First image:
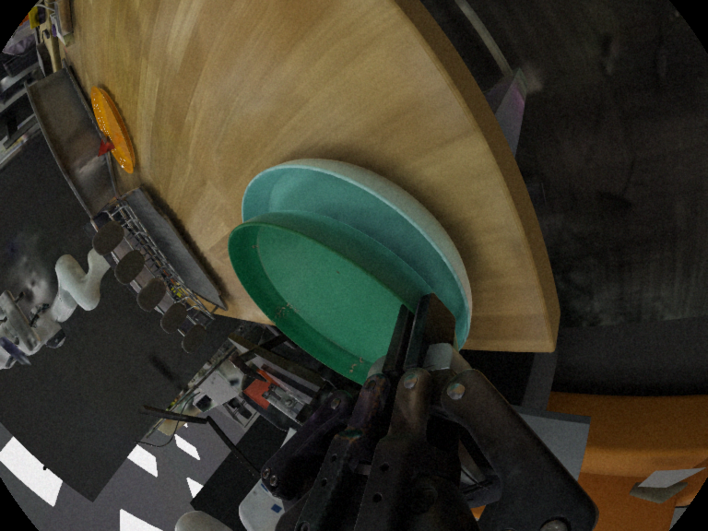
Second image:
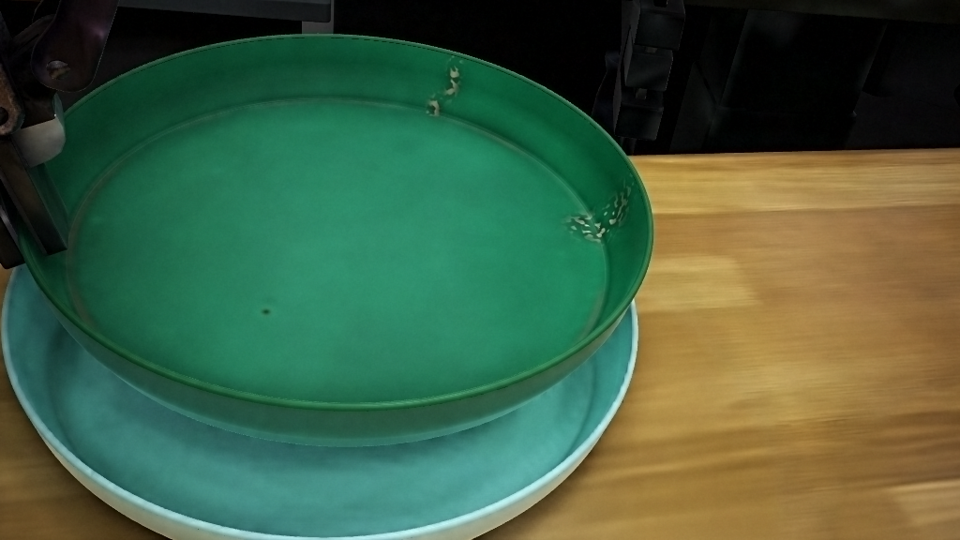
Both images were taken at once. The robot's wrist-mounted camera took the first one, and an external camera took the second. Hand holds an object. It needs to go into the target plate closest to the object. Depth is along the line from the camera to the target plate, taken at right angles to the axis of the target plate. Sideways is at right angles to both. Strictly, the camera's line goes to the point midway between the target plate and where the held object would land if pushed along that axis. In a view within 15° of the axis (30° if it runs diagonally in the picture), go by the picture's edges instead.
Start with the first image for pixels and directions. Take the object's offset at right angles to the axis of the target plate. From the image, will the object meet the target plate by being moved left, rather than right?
Yes
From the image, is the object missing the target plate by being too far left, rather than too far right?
No
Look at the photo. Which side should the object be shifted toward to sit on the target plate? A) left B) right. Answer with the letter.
A
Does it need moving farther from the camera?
No.
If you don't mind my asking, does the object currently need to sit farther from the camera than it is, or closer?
closer
